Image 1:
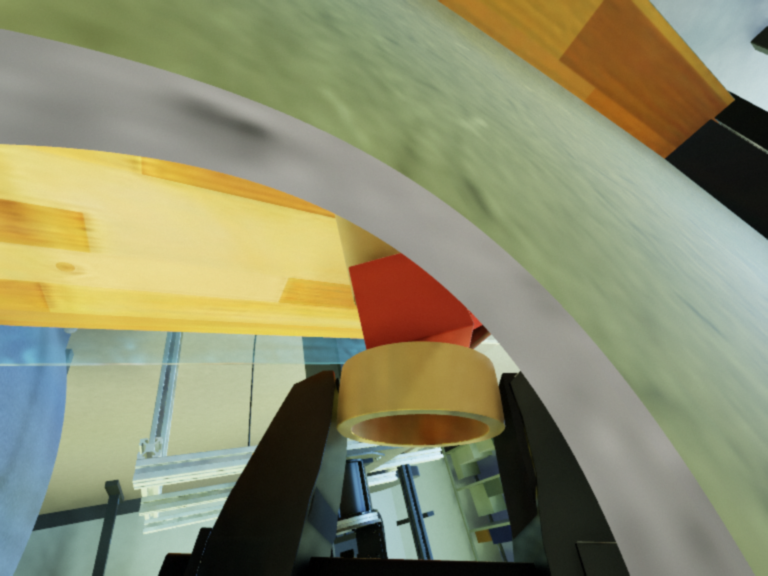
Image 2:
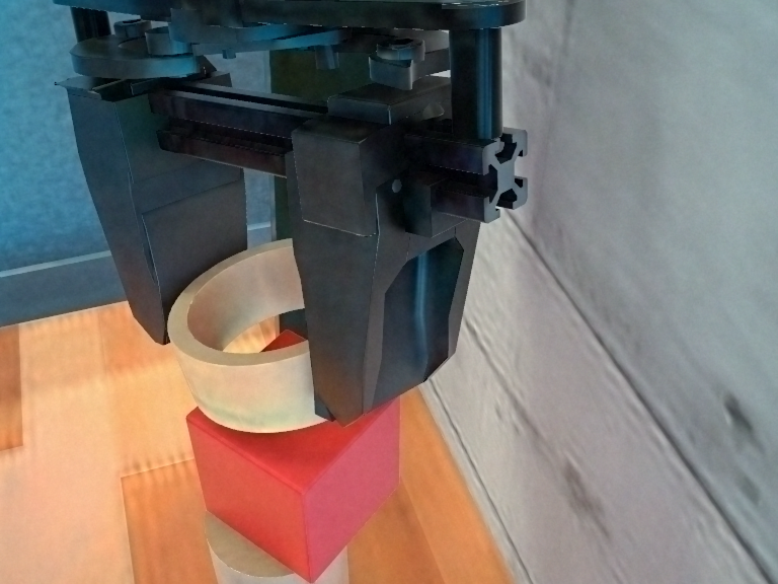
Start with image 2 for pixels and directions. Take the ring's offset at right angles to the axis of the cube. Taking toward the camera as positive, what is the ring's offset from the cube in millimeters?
-6.2 mm
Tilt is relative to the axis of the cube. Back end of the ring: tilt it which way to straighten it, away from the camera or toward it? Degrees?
Toward the camera, 11°
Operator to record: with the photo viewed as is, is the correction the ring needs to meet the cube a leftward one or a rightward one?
Leftward
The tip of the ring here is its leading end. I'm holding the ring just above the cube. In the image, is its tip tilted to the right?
Yes
